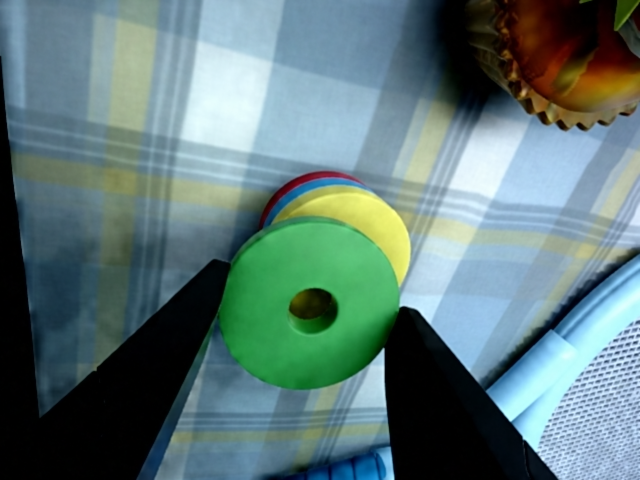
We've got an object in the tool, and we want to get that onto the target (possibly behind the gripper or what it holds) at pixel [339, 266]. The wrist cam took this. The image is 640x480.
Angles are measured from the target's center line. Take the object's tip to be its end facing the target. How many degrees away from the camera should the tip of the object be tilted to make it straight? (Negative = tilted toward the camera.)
-11°
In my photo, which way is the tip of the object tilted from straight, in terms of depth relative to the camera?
Away from the camera
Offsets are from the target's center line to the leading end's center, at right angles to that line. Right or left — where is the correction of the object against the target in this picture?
Right
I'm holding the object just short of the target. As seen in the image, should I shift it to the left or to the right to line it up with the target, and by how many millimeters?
To the right, 11.2 mm
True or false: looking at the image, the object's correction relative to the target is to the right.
True
